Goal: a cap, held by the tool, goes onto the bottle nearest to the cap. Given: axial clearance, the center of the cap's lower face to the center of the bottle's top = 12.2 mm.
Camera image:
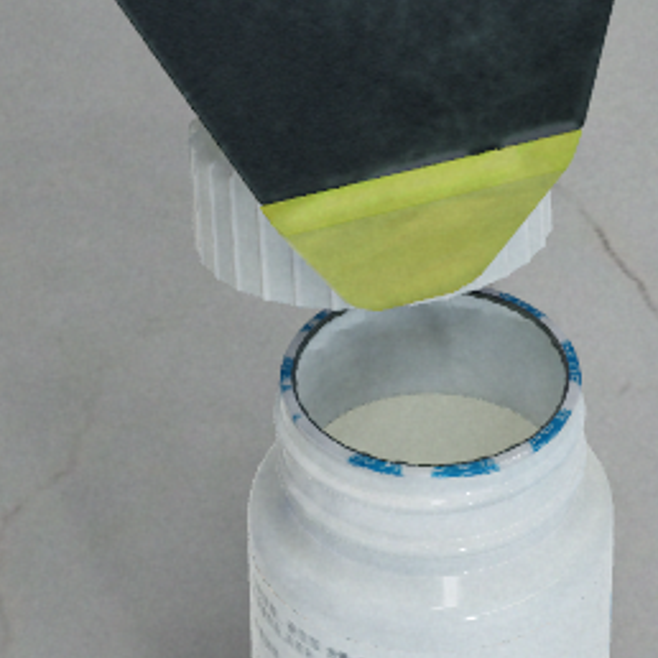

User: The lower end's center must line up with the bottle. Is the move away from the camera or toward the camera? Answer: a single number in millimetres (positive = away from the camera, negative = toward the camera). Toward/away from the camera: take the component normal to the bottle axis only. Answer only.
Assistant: -11
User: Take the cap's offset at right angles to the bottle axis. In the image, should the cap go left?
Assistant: No
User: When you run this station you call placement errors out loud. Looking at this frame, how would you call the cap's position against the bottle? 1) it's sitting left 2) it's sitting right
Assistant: 1
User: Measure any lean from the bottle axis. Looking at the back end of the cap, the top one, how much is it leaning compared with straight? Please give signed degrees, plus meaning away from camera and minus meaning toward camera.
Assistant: +14°
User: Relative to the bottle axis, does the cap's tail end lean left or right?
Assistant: left
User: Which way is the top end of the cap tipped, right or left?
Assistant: It's tipped left.
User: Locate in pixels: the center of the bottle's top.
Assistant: (429, 373)
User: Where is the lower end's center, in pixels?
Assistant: (373, 233)
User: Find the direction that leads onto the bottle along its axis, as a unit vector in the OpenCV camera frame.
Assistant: [0.03, 0.76, 0.65]
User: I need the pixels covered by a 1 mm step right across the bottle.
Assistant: 8.5
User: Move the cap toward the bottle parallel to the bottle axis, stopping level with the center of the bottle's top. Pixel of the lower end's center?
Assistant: (374, 312)
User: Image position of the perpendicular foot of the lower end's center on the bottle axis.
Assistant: (429, 294)
